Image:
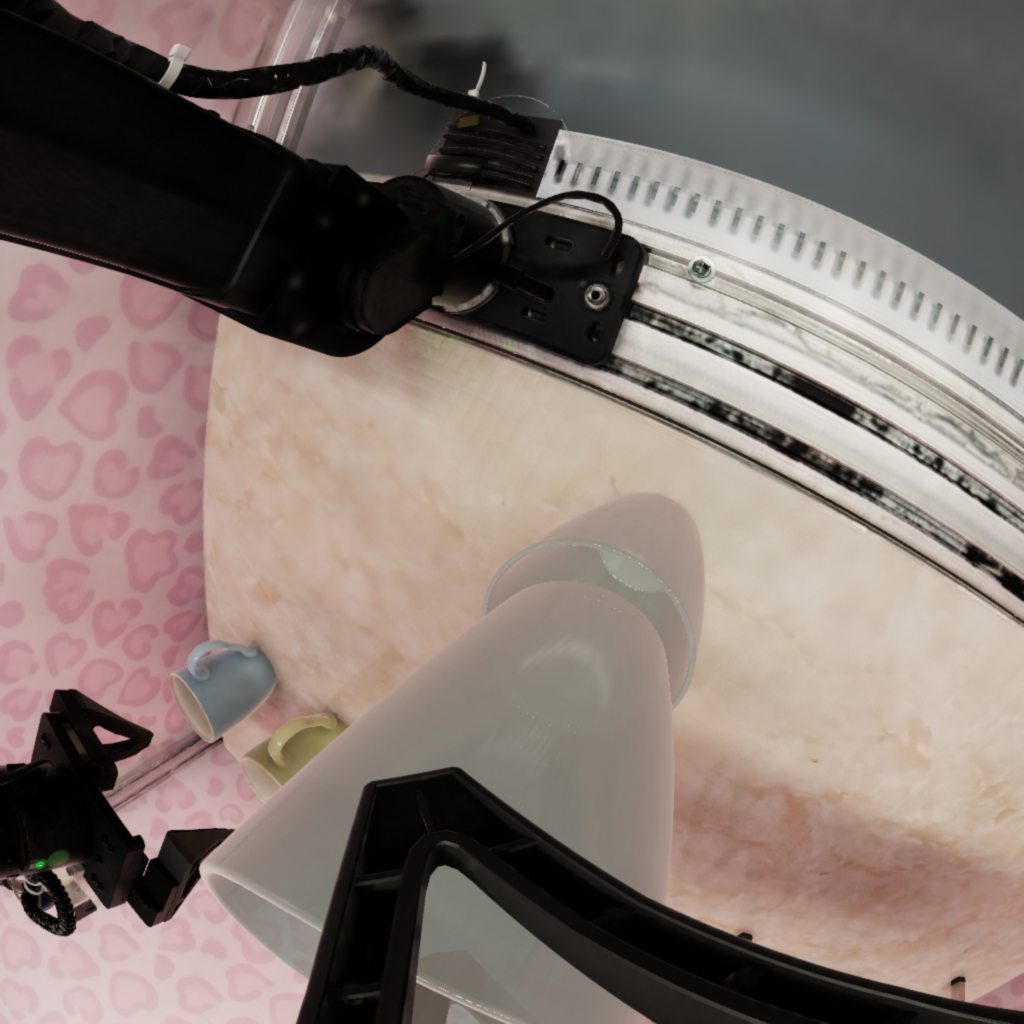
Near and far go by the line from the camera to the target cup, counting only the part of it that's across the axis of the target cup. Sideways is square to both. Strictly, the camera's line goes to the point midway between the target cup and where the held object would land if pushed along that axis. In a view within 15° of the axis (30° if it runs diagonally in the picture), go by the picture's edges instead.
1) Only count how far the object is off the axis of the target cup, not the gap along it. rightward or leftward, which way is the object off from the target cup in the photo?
rightward

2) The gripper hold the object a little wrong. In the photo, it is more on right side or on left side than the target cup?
Right side

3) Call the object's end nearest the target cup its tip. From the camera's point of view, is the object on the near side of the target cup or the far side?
The near side.

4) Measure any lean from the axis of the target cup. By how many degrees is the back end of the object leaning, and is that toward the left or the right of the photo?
6°, toward the right.

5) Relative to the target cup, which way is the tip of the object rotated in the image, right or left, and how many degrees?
Left, 6 degrees

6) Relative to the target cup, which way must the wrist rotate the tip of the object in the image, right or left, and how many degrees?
Right, 6 degrees
